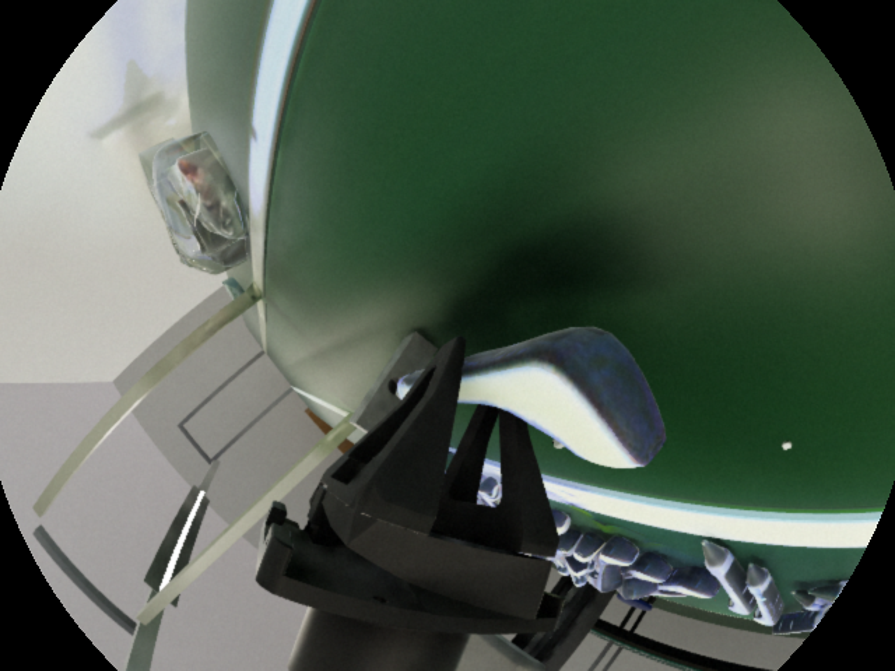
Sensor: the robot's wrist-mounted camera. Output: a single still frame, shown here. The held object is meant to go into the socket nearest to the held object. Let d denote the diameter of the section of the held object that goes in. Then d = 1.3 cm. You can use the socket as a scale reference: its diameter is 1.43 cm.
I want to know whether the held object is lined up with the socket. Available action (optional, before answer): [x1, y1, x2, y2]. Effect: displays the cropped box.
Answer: [310, 340, 450, 480]
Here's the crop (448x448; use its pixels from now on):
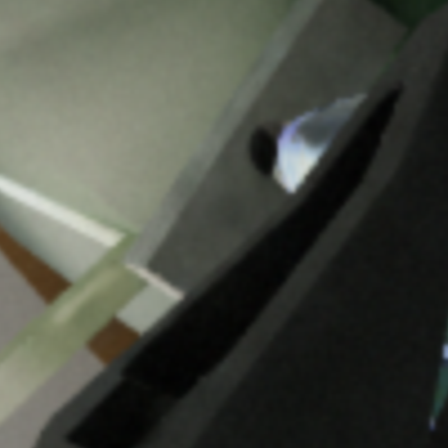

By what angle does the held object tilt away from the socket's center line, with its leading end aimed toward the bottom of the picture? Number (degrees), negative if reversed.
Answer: 1

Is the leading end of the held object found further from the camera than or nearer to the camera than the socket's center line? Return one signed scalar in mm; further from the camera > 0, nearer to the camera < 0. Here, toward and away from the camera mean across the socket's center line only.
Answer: -7

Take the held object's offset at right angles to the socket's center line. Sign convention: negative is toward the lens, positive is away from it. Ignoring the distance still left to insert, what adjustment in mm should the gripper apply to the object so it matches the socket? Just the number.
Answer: 7

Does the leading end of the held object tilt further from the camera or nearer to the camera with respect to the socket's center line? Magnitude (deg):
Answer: Further, 2°
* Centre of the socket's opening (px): [276, 148]
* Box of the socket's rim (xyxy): [248, 119, 304, 178]
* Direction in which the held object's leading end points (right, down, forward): [-0.43, 0.20, 0.88]

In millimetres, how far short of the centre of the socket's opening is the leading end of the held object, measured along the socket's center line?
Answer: Hard to tell from this far: roughly 0 to 25 mm. A closer look would settle it.
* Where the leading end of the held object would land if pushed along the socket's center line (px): [252, 173]
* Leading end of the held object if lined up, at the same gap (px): [305, 144]
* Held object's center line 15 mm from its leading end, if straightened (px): [303, 168]
